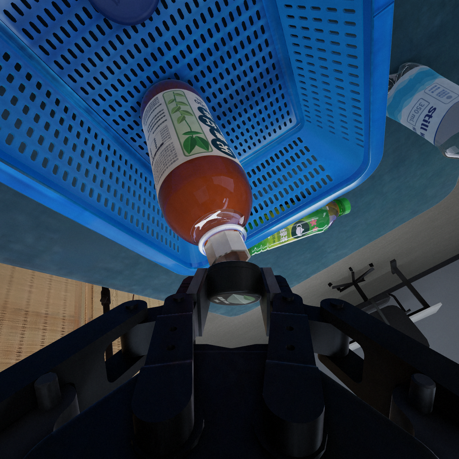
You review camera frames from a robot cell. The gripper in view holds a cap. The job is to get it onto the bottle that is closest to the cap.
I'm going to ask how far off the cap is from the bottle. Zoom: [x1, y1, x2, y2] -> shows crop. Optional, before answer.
[180, 230, 280, 330]
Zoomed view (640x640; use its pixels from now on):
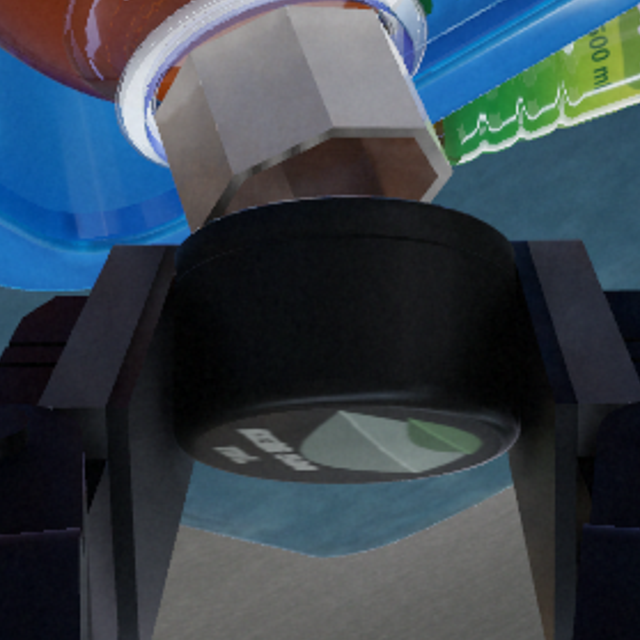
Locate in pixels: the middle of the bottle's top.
(326, 205)
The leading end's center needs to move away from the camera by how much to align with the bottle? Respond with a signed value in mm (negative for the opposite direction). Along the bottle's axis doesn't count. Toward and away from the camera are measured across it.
0.1
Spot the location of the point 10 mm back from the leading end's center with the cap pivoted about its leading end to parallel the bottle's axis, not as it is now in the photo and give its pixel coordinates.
(381, 355)
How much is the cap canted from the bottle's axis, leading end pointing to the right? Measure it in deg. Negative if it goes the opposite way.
19
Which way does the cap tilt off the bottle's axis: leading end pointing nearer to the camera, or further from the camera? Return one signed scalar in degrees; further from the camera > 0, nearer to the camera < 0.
-6
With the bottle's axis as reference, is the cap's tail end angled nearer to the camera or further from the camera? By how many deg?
6° further
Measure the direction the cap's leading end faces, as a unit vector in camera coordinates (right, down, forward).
[-0.01, -0.87, 0.49]
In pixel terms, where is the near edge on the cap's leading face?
(313, 194)
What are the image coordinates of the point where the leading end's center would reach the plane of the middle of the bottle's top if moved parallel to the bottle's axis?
(324, 206)
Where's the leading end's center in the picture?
(344, 258)
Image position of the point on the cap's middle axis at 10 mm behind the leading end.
(346, 367)
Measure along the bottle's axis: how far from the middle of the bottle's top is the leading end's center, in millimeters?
5.7 mm
